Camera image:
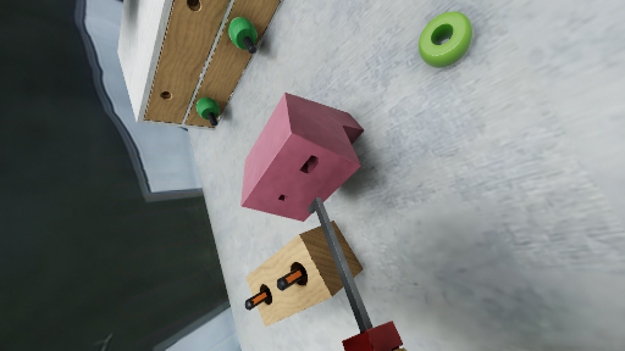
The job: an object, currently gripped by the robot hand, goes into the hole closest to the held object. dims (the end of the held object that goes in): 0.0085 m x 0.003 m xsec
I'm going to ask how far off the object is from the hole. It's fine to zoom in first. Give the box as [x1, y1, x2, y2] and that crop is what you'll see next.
[230, 120, 390, 280]
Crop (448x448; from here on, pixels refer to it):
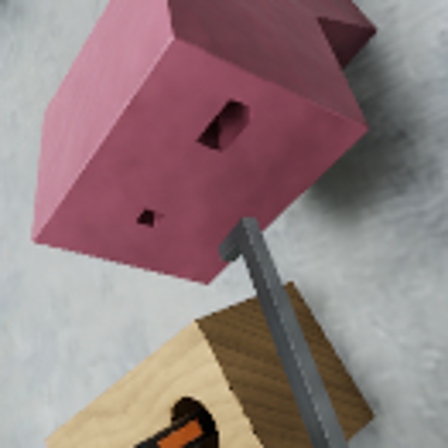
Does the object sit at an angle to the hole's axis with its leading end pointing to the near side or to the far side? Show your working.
If it were straight, the object would be seen about 53° from end-on
It's seen about 58° from end-on
Its back end leans 58 - 53 = 5° to the far side, so its leading end points to the near side
Answer: near side
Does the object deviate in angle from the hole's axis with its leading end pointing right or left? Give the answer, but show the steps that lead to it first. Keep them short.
Leading end at (236, 232)
30 mm back along its center line: (304, 414)
If it were straight, that would be at (274, 416)
The difference has a component of 29.7 px right
At about 7.74 px/mm, that's 29.7 / 7.74 = 3.8 mm
Its back end leans asin(3.8 / 30) = 7° that way, so its leading end points left
Answer: left
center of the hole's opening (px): (226, 126)
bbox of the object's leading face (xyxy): [216, 215, 257, 248]
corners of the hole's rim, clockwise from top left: (230, 98), (259, 111), (223, 152), (194, 142)
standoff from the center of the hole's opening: 25.5 mm
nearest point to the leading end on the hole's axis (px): (250, 229)
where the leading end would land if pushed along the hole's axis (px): (214, 128)
